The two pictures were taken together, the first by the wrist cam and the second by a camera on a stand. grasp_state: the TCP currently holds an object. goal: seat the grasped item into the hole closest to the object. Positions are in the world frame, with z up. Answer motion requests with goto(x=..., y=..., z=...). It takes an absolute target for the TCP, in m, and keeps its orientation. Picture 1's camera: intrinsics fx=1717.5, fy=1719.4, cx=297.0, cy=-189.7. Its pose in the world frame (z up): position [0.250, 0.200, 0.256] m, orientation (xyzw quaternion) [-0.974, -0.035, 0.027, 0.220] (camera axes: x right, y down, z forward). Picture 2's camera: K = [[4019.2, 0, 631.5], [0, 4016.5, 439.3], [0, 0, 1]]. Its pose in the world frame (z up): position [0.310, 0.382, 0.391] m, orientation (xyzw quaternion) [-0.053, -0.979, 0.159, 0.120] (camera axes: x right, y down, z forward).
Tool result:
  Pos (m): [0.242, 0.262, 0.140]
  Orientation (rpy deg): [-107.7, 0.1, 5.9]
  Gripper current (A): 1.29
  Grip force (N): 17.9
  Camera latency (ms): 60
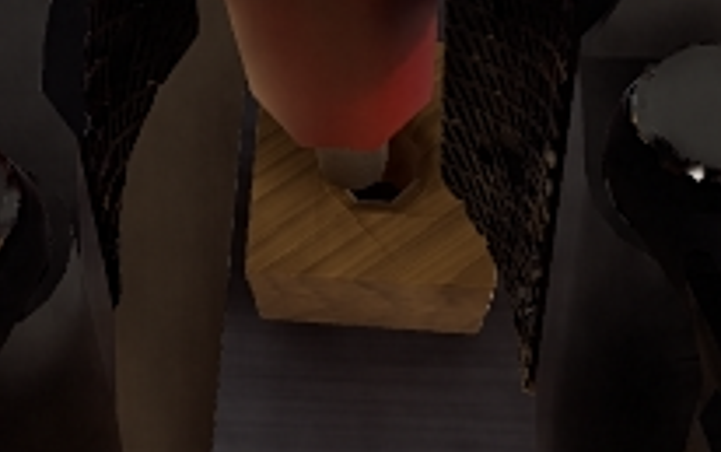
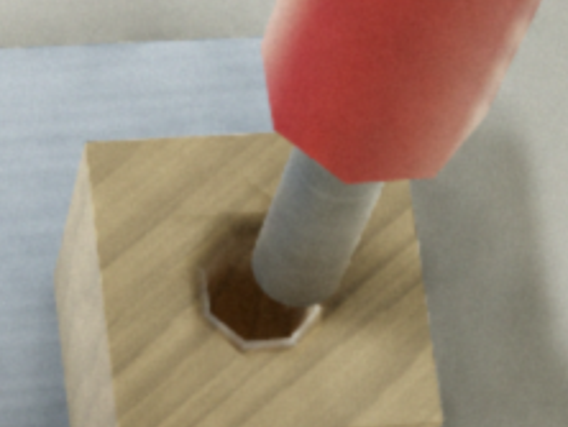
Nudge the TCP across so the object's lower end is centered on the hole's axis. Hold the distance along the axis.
goto(x=0.245, y=0.263, z=0.140)
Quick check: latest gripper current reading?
1.29 A
